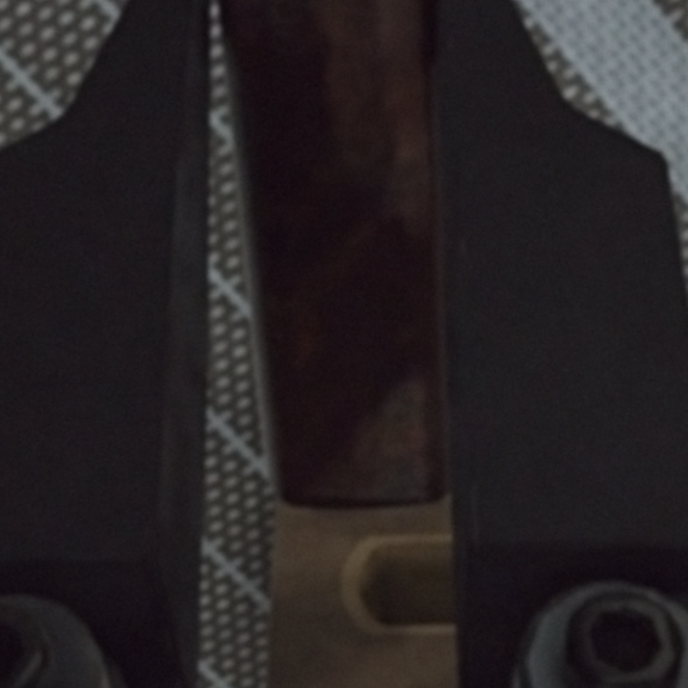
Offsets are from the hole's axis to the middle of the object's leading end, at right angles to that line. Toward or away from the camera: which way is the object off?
Toward the camera
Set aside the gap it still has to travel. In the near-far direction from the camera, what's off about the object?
It's too near the camera.
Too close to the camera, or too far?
Too close.
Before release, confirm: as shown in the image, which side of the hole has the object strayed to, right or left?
Left
